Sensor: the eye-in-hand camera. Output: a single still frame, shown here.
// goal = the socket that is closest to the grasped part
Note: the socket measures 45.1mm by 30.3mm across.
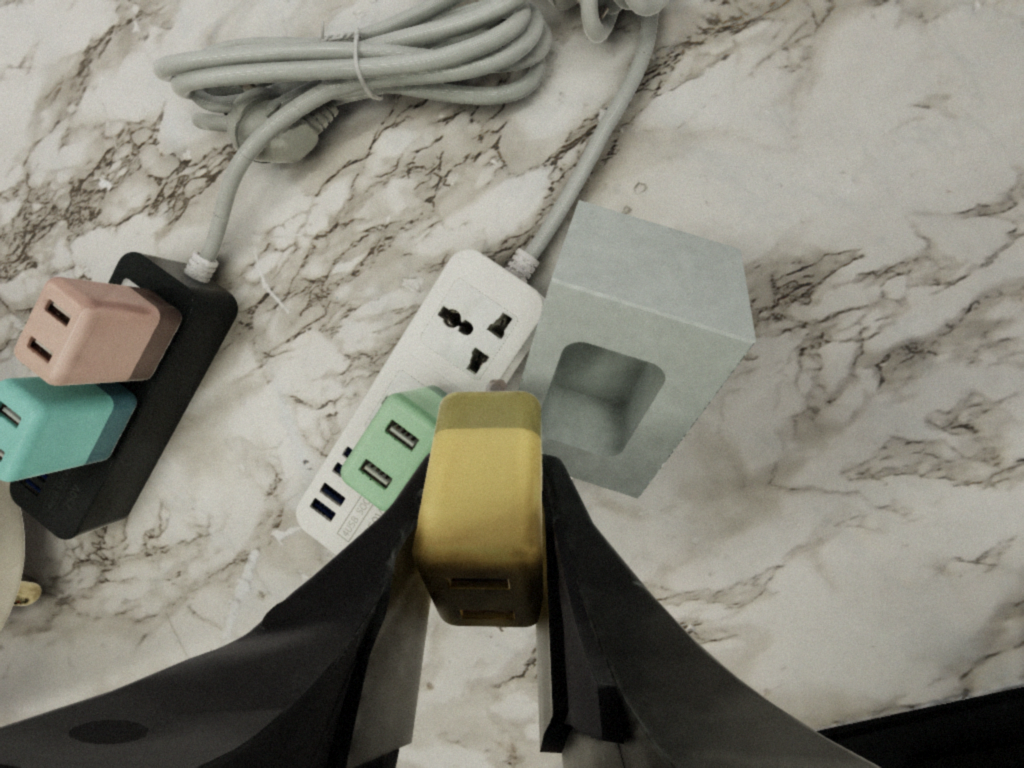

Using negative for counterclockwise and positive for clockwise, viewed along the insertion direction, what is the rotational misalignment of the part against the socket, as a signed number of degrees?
-14°
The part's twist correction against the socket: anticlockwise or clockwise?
The twist correction is clockwise.
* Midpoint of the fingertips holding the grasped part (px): (497, 453)
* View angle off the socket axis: 46 deg
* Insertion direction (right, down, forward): [0.24, -0.68, 0.69]
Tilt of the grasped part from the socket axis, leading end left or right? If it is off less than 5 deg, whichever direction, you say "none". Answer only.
Left
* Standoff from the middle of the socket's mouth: 4.9 mm
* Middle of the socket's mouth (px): (594, 405)
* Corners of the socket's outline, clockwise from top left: (567, 336), (672, 369), (616, 460), (532, 433)
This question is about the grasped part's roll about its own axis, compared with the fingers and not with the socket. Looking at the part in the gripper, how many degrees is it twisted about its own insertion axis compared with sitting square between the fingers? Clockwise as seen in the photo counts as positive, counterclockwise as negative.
-6°
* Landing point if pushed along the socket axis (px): (503, 384)
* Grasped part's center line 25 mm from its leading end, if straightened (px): (475, 458)
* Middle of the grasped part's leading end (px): (498, 395)
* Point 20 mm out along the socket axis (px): (585, 455)
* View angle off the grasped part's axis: 47 deg
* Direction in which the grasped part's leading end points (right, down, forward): [0.04, -0.72, 0.69]
